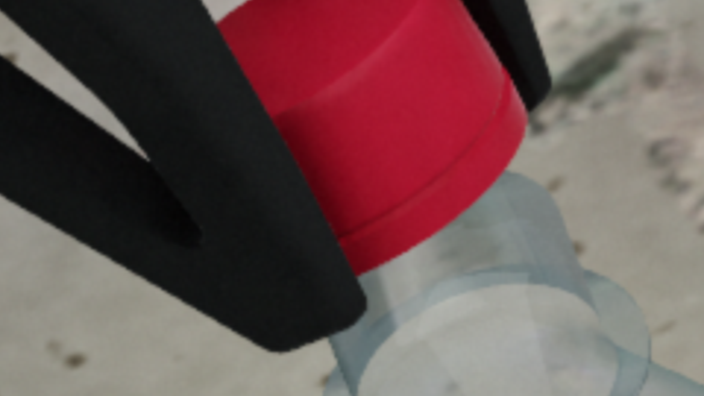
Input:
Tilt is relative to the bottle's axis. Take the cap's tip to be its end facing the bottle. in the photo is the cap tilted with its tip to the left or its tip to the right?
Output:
right
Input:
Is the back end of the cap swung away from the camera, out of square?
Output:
Yes
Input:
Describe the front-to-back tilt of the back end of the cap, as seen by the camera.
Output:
Leaning away from the camera
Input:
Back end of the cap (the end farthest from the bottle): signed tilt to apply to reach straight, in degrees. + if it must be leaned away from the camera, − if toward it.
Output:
-13°
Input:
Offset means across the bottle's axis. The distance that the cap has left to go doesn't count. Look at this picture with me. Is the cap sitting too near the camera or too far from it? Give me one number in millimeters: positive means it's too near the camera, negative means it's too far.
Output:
-3.0 mm
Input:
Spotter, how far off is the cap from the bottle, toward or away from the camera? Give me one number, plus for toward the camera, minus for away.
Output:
-3.0 mm
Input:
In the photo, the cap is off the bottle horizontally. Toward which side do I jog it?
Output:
The right side
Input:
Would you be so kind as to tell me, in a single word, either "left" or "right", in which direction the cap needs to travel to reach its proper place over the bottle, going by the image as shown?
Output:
right
